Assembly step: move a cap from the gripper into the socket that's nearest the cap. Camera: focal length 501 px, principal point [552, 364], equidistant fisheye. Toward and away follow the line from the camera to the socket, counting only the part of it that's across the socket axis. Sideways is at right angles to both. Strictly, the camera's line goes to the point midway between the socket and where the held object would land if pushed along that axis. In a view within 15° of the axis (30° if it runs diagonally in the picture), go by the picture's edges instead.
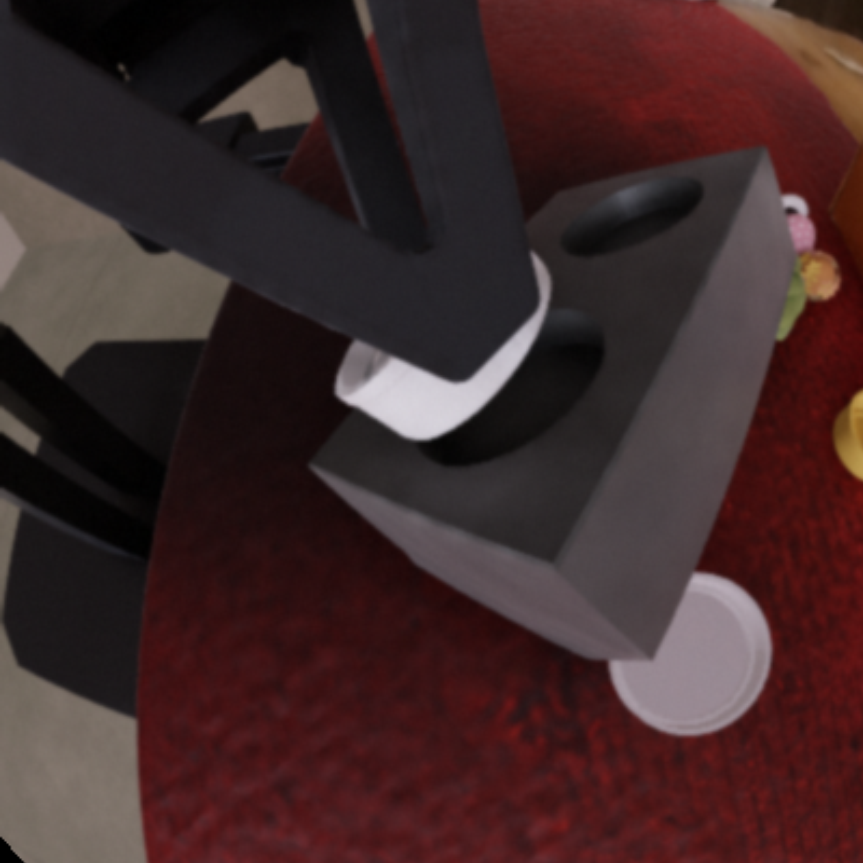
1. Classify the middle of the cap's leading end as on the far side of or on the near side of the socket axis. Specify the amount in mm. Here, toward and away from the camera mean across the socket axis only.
far side, 1.2 mm
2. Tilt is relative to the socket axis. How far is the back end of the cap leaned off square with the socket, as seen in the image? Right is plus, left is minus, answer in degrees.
-15°
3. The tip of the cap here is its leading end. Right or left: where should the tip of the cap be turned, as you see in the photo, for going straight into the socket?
left
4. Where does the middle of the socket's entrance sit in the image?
[503, 378]
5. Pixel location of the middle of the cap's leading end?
[475, 350]
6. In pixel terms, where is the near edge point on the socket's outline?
[543, 432]
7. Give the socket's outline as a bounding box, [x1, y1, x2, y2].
[414, 309, 604, 465]
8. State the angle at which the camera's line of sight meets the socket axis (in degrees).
60 deg
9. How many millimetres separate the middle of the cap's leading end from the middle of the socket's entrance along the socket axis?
6.2 mm
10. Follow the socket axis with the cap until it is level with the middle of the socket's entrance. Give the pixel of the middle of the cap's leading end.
[495, 379]
